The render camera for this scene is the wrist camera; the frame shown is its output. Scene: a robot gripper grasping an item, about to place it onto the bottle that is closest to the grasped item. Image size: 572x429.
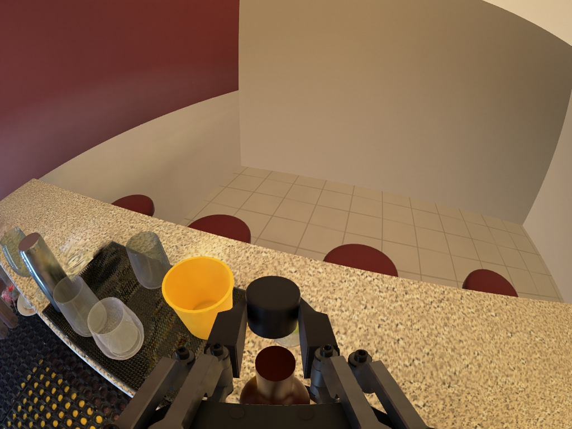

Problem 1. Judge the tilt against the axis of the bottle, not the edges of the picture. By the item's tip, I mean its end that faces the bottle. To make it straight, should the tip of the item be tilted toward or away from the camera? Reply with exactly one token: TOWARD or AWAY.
AWAY
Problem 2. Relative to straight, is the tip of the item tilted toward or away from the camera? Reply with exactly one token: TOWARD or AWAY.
TOWARD
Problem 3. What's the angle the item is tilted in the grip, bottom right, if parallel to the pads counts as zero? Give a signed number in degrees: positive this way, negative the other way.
0.0
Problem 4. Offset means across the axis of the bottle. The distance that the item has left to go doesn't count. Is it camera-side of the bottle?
No.
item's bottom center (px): [272, 320]
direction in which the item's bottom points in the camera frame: [-0.04, 0.92, 0.38]
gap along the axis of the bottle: 34 mm
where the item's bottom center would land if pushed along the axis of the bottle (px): [272, 344]
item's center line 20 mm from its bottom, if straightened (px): [272, 301]
